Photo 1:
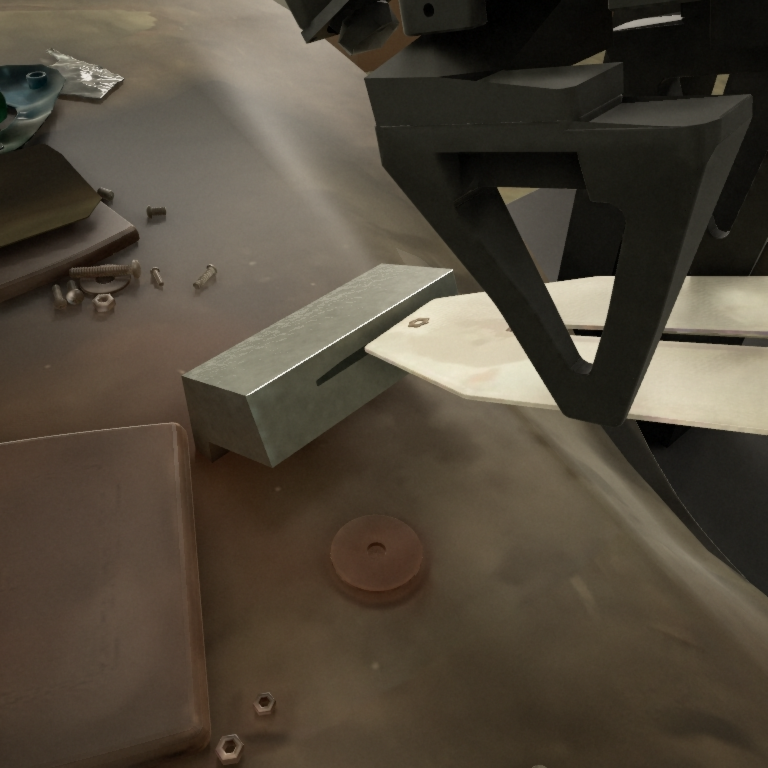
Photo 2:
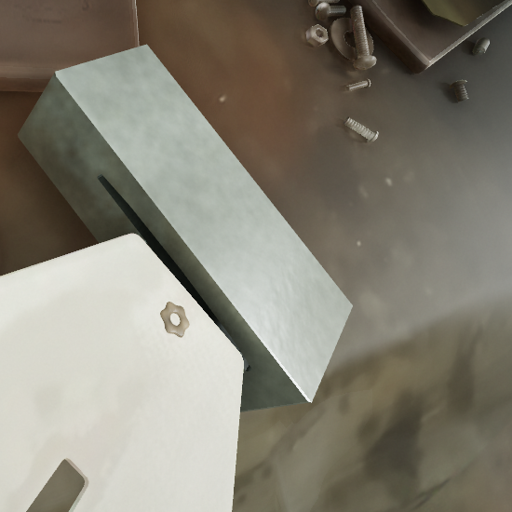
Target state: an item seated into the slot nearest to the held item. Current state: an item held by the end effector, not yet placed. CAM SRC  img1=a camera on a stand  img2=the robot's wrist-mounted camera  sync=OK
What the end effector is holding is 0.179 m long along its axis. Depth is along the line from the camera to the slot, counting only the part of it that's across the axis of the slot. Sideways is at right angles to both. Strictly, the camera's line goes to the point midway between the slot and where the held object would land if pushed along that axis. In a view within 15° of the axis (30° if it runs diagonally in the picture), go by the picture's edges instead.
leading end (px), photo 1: (396, 324)
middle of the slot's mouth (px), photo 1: (381, 340)
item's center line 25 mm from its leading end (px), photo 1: (454, 325)
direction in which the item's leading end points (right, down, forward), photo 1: [-0.74, -0.06, 0.67]
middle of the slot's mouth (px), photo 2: (175, 271)
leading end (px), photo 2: (187, 291)
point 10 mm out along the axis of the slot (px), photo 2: (153, 293)
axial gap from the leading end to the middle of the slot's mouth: 5 mm
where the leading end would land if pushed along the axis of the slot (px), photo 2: (197, 279)
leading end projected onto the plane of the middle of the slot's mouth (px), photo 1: (387, 323)
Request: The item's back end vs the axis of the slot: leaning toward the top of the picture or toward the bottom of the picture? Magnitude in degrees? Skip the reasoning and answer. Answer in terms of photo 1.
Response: 6 degrees up
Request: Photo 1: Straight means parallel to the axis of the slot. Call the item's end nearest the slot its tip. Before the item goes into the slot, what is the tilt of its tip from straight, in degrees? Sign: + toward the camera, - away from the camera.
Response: +4°
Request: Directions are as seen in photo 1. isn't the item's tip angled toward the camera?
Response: yes
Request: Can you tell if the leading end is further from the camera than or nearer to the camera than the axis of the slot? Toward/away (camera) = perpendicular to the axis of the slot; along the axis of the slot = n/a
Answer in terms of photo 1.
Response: further
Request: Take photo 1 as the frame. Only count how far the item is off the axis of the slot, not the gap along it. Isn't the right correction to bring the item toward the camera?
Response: Yes
